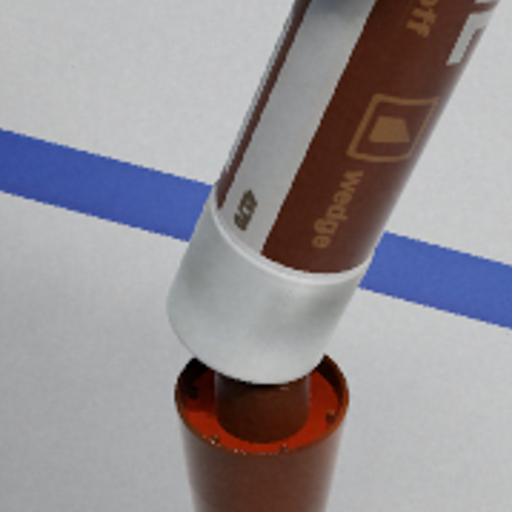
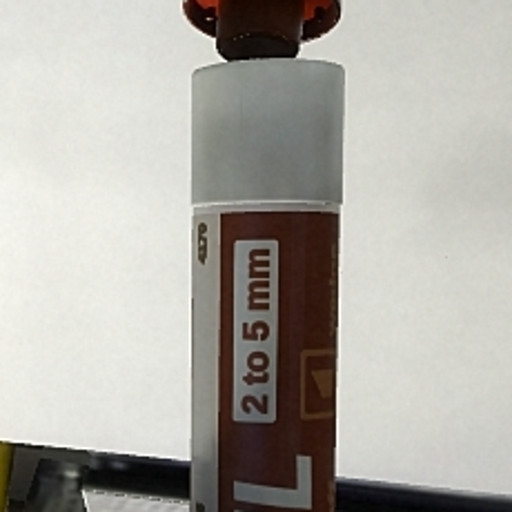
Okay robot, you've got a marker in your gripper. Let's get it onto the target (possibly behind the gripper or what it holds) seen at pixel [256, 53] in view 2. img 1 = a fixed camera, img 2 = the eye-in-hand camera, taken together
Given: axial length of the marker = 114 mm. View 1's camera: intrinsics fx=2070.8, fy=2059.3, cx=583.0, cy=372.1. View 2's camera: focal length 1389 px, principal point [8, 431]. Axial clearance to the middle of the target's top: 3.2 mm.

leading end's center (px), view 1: [246, 323]
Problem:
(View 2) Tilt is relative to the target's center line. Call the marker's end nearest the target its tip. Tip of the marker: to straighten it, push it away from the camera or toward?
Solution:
Away
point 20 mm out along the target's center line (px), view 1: [266, 221]
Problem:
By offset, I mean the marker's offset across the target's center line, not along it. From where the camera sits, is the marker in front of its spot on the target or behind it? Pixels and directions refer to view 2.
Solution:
in front
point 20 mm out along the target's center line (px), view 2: [240, 211]
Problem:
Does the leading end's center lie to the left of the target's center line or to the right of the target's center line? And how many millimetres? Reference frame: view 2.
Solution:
1.5 mm right
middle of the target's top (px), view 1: [263, 359]
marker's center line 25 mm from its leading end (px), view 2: [264, 283]
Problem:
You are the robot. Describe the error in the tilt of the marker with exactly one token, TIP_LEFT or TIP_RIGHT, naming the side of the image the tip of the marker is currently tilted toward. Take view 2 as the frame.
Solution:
TIP_LEFT
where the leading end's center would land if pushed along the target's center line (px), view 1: [246, 344]
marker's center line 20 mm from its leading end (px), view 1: [307, 191]
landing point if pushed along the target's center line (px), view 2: [270, 44]
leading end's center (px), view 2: [267, 70]
